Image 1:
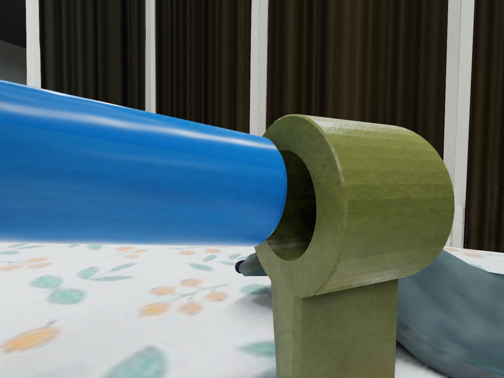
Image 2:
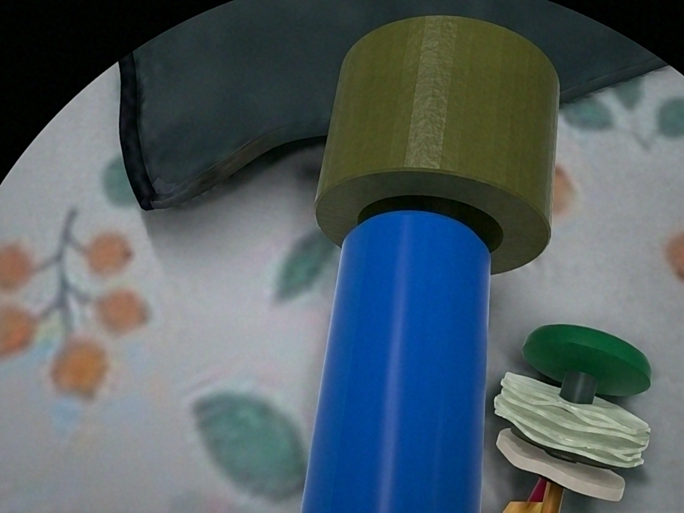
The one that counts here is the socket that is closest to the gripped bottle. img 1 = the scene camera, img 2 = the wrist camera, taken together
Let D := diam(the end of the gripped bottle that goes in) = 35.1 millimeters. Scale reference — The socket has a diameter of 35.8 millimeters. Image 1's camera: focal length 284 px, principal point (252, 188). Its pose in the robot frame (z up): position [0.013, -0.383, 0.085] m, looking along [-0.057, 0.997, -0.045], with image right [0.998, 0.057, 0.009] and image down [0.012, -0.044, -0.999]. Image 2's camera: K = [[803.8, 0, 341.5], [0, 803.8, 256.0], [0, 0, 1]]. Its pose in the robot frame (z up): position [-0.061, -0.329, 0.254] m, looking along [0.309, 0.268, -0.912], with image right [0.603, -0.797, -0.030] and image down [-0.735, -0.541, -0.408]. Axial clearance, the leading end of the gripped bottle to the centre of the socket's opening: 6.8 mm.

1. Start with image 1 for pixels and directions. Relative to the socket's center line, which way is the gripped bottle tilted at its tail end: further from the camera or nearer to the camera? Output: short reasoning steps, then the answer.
If it were straight, the gripped bottle would be seen about 64° from end-on
It's seen about 62° from end-on
Its tail end leans 64 - 62 = 2° nearer to the camera, so its leading end points further from the camera
=> nearer
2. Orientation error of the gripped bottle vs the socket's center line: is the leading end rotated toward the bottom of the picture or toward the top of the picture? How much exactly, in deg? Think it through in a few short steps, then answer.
Leading end at (260, 192)
50 mm back along its center line: (82, 171)
If it were straight, that would be at (81, 195)
The difference has a component of 23.6 px toward the top of the picture
At about 4.01 px/mm, that's 23.6 / 4.01 = 5.9 mm
Its tail end leans asin(5.9 / 50) = 7° that way, so its leading end points toward the bottom of the picture
=> down, 7 deg
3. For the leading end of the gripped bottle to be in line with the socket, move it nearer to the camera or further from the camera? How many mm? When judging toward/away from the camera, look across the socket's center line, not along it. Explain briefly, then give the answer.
Image 1: leading end at (260, 192), socket at (282, 204)
Image 2: leading end at (416, 247), socket at (429, 231)
Let g be the gap along the axis, d the offset away from image 1's camera, and s the offset downward in image 1
s ≈ -4.3 mm
In image 1 it looks 7.0 mm out along the axis: 0.86 g + 0.51 d + 0.01 s = 7.0
In image 2 it looks -2.6 mm across the axis (right is positive): -1.0 d + 0.07 s = -2.6
Solving: g = 6.8 mm, d = 2.3 mm
=> nearer, 2.3 mm
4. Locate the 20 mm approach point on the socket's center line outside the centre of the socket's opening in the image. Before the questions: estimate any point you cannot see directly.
(224, 207)
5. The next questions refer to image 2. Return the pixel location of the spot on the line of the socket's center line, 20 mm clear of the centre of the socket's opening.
(419, 306)
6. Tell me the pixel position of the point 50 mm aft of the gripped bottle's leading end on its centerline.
(396, 452)
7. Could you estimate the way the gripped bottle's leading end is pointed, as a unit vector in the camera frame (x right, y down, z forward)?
[0.13, -0.85, 0.51]
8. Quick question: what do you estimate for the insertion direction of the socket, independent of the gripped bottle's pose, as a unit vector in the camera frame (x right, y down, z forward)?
[0.16, -0.90, 0.40]
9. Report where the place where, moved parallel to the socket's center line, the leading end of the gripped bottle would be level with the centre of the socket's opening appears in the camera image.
(419, 222)
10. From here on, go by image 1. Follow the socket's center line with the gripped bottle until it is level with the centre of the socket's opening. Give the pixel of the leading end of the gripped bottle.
(278, 192)
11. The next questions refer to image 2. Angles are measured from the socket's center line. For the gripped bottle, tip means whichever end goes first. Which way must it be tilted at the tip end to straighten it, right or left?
right
